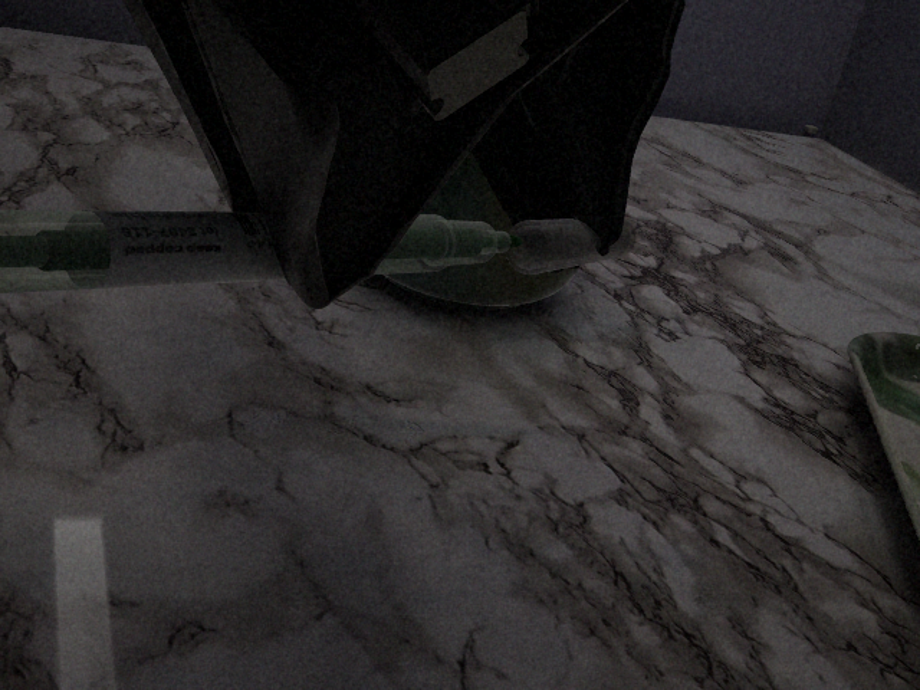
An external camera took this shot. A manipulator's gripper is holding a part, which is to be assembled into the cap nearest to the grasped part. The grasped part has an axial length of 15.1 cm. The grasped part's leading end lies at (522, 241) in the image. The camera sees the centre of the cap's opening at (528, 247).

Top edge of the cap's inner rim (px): (525, 225)
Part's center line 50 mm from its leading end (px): (343, 245)
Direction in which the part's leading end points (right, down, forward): [0.60, -0.08, 0.80]
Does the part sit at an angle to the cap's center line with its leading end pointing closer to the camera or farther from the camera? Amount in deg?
Closer, 4 degrees
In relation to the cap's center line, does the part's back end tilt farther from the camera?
Yes
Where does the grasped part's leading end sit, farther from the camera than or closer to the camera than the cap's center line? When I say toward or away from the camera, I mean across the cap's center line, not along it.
Closer
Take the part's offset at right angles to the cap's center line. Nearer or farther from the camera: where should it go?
farther
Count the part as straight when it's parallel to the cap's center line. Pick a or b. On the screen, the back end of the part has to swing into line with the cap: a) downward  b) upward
a
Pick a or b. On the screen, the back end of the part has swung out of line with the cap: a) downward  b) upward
b
